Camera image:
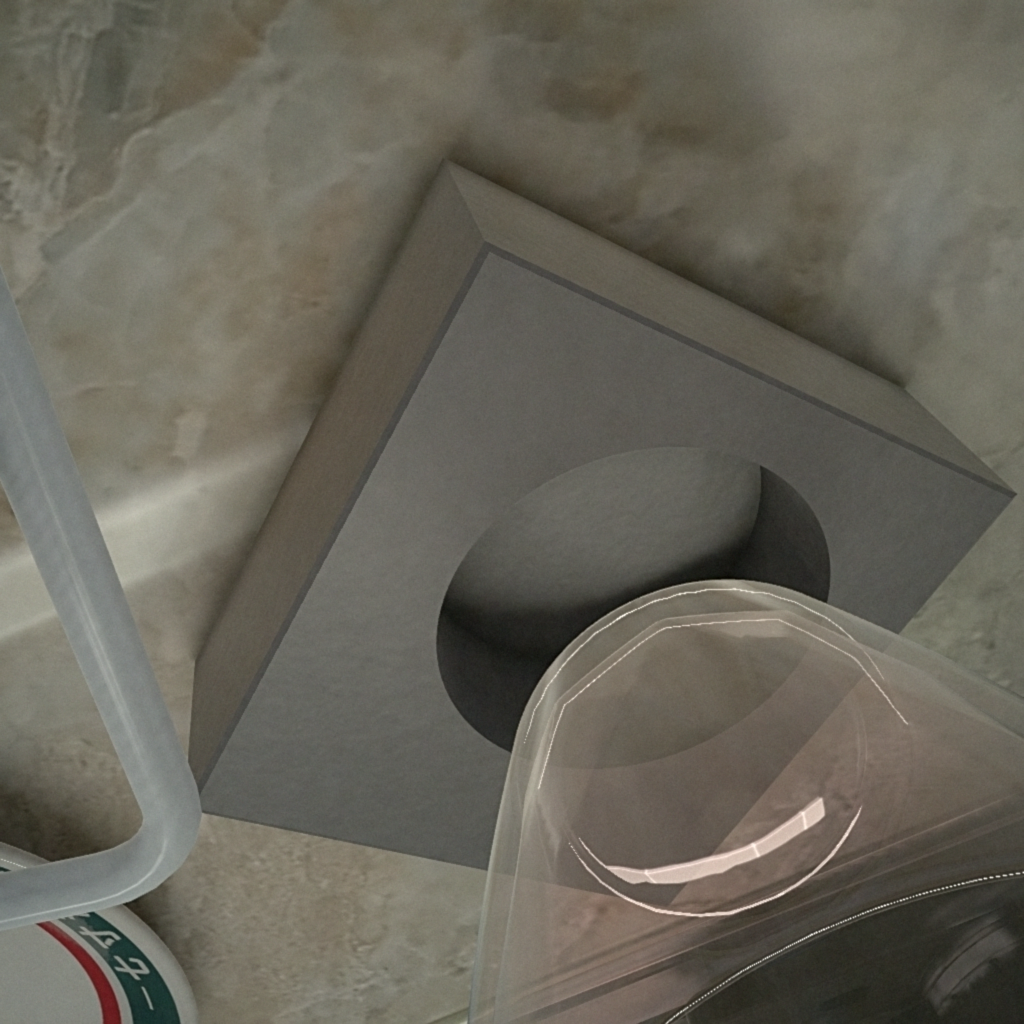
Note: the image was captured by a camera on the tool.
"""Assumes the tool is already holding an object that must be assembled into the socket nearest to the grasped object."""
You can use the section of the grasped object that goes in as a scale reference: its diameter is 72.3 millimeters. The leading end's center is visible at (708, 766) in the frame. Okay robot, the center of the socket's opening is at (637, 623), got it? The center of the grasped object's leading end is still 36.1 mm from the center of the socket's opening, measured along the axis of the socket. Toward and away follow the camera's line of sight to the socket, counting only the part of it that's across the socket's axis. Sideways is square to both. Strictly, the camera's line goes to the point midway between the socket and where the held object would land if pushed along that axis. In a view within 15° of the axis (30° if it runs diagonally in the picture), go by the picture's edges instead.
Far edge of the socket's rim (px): (694, 746)
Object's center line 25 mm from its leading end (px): (755, 856)
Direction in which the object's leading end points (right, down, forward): [-0.07, -0.25, 0.97]
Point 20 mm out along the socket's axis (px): (672, 699)
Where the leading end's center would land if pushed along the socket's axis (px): (641, 619)
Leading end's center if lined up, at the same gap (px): (704, 770)
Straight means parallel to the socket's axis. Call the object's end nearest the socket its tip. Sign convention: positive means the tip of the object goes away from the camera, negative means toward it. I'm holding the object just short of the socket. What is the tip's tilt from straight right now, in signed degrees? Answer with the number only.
20
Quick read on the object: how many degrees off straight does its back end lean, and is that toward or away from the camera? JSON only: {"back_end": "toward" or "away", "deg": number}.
{"back_end": "toward", "deg": 20}
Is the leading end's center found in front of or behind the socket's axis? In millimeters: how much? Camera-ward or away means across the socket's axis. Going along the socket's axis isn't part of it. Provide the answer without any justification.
1 mm in front
